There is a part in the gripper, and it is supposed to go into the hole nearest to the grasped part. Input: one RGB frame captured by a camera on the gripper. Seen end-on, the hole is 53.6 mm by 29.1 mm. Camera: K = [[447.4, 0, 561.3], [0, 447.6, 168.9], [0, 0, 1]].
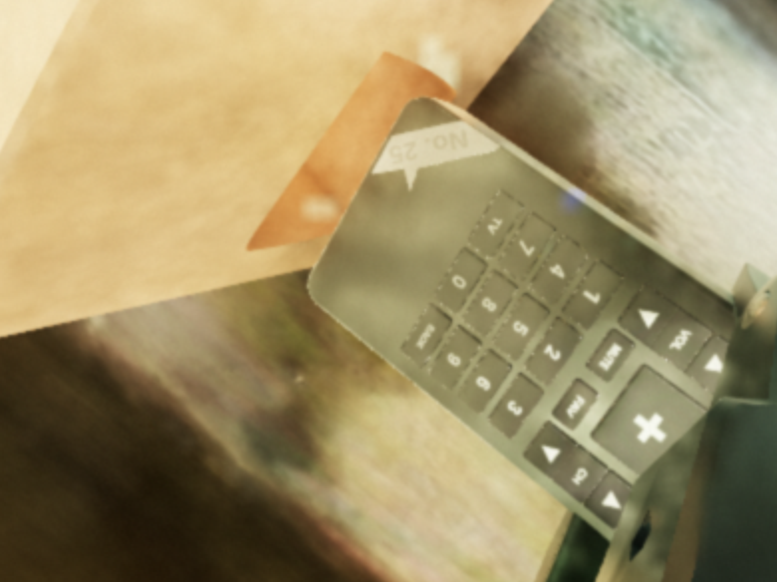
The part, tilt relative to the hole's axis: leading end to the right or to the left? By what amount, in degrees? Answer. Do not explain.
Left, 11°
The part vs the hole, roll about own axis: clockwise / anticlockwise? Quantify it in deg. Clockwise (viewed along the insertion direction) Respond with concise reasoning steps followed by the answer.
Across its leading end, its midline runs from (342, 269) to (439, 100)
Matched to the hole, that would run from (344, 268) to (438, 100)
So it's rolled about 1° clockwise
Answer: Clockwise, 1°
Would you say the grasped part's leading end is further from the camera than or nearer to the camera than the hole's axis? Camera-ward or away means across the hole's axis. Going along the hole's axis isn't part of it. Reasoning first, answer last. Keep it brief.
Leading end at (389, 187), hole at (362, 160)
Gap along the axis ≈ 7.0 mm
Pushed straight in, it lands at (372, 167)
Its miss has a component of 11.7 px further from the camera
Scale that way ≈ 2.27 px/mm
Offset = 11.7 / 2.27 = 5.2 mm
Answer: Further
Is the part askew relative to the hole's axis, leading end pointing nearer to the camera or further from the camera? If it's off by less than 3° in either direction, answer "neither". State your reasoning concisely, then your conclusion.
If it were straight, the part would be seen about 63° from end-on
It's seen about 65° from end-on
Its back end leans 65 - 63 = 2° further from the camera, so its leading end points nearer to the camera
Answer: neither
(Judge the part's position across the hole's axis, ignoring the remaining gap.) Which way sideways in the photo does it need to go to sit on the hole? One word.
left
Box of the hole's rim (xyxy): [247, 57, 452, 250]
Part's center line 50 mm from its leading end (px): (564, 317)
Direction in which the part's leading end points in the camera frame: [-0.82, -0.55, 0.16]
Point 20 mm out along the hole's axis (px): (415, 223)
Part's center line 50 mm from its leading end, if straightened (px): (533, 355)
